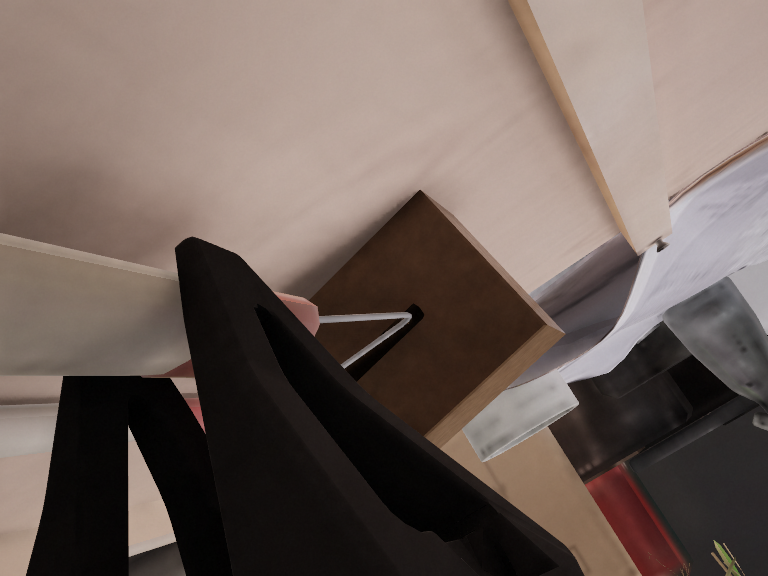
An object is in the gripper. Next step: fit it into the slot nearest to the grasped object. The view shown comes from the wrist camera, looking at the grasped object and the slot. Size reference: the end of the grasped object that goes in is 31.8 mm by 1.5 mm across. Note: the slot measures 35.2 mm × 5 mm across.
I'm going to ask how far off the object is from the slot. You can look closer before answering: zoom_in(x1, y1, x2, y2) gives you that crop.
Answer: zoom_in(310, 250, 480, 420)
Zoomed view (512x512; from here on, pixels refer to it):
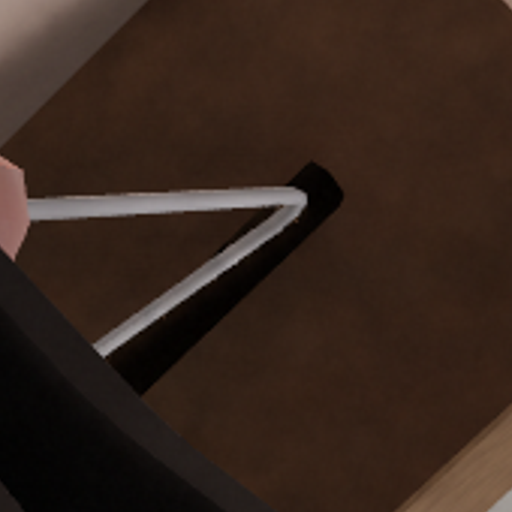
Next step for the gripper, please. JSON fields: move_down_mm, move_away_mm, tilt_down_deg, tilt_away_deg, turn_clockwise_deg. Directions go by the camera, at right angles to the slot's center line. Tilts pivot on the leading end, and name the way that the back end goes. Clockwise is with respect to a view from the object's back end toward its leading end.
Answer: {"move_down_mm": 1.0, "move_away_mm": -0.7, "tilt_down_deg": -1, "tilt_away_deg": -1, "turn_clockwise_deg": -9}
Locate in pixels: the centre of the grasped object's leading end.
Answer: [179, 295]
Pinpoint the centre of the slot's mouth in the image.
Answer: [194, 308]
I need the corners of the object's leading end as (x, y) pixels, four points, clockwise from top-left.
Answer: [56, 373], [296, 201], [305, 215], [64, 387]
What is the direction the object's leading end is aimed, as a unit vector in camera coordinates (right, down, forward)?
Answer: [0.36, 0.11, 0.93]
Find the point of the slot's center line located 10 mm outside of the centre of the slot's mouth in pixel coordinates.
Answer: [153, 303]
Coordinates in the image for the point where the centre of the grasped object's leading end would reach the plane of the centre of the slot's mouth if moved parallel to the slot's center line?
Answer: [189, 297]
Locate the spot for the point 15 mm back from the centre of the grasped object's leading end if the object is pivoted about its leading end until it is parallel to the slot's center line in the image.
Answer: [115, 287]
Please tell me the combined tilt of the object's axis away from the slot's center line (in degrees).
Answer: 1 degree
